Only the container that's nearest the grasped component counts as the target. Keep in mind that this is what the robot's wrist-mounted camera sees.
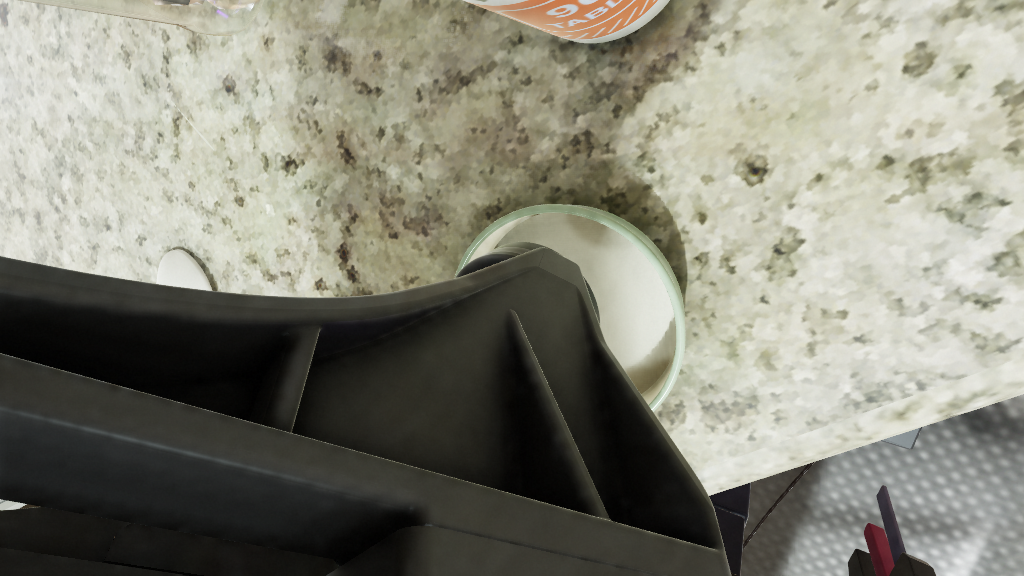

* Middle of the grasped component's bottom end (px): [533, 311]
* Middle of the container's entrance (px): [556, 328]
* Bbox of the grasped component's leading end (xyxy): [473, 241, 601, 376]
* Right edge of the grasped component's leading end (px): [601, 325]
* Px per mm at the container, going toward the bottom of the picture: 3.1
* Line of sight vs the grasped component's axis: 38 degrees
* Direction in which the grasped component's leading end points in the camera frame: [0.51, -0.34, 0.79]
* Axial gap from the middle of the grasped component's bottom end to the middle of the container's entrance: 12.5 mm
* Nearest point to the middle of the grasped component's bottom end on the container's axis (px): [541, 343]
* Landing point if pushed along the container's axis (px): [548, 298]
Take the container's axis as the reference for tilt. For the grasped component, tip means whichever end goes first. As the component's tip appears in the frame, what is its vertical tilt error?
Tip tilted up
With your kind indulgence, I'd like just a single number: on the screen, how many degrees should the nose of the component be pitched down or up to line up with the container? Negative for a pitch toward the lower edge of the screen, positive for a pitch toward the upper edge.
-6°
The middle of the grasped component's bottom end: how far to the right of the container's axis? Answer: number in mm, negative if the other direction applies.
-2.6
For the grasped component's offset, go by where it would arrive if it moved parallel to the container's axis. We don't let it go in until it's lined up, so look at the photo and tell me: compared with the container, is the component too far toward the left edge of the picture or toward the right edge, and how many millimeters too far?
Toward the left edge, 2.6 mm
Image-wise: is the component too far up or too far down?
Too far up
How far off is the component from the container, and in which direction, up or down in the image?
9.1 mm up
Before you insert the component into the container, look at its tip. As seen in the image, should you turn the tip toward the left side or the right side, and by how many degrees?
The left side, 7 degrees
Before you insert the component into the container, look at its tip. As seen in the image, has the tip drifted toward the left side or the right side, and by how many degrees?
The right side, 7 degrees
